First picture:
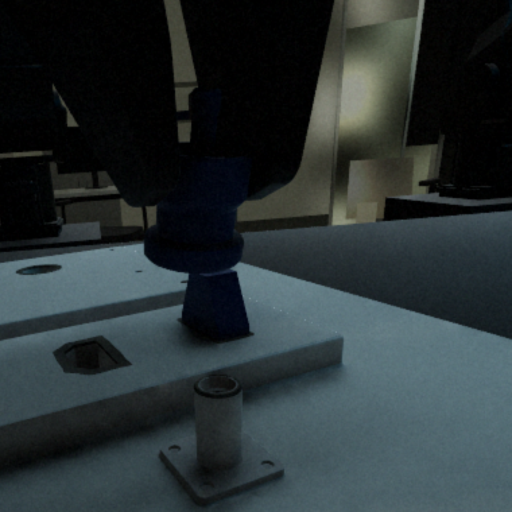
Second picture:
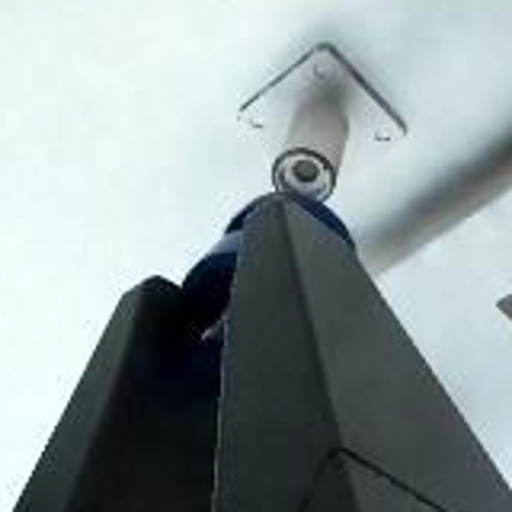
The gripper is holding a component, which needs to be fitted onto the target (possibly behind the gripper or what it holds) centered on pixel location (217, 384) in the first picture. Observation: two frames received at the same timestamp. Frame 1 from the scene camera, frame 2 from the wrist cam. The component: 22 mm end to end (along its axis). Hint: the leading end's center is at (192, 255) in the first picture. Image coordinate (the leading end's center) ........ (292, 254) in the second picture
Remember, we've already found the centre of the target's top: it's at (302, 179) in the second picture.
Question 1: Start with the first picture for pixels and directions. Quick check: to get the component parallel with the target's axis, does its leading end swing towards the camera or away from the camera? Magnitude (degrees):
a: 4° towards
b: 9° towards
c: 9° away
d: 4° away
b
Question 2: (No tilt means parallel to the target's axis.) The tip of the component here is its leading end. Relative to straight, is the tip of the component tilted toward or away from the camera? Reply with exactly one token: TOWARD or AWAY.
AWAY
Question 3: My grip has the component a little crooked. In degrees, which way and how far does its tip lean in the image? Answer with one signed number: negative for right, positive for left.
7°
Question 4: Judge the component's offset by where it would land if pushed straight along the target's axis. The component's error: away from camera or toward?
Toward the camera.
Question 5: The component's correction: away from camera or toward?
Away from the camera.
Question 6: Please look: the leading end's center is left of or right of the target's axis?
left
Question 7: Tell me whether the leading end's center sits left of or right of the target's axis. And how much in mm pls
left, 3.5 mm
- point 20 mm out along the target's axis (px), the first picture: (215, 270)
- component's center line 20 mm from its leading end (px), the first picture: (205, 105)
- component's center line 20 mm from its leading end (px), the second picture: (220, 347)
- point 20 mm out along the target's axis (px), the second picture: (274, 267)
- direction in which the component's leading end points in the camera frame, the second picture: [0.36, -0.25, 0.90]
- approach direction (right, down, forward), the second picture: [0.21, -0.39, 0.90]
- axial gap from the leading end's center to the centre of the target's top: 23.2 mm
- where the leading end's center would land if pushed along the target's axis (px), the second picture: (323, 152)
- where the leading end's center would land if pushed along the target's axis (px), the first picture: (197, 393)
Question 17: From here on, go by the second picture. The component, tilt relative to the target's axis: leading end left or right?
right
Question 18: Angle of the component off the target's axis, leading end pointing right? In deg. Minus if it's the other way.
11
